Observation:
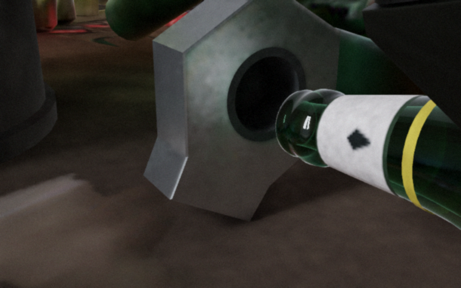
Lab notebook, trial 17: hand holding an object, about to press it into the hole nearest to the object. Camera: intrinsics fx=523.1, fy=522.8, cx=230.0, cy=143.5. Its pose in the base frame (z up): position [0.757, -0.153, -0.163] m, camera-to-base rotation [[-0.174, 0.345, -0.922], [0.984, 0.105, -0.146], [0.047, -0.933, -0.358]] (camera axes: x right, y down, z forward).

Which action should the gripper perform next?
Tilt the object's rear end 8.9° down in the image, pivoting on its leading end. Move the object 5 mm up in the image and 15 mm toward the camera. Then guide it straight in.
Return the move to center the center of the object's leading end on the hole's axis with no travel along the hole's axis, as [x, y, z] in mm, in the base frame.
[7.6, -8.3, 10.7]
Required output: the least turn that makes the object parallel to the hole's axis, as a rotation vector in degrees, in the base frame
[-6, 6, -3]
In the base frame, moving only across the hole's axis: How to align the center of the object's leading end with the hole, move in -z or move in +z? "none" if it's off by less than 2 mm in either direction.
+z
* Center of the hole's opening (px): (268, 95)
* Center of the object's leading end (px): (298, 122)
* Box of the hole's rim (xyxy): [235, 56, 298, 132]
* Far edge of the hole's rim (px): (294, 107)
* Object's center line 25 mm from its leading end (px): (346, 132)
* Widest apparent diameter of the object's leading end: 66 px
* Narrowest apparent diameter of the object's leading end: 47 px
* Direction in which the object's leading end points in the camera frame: [-0.58, -0.18, 0.79]
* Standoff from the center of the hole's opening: 6 mm
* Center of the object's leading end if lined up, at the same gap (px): (278, 99)
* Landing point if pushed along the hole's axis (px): (288, 118)
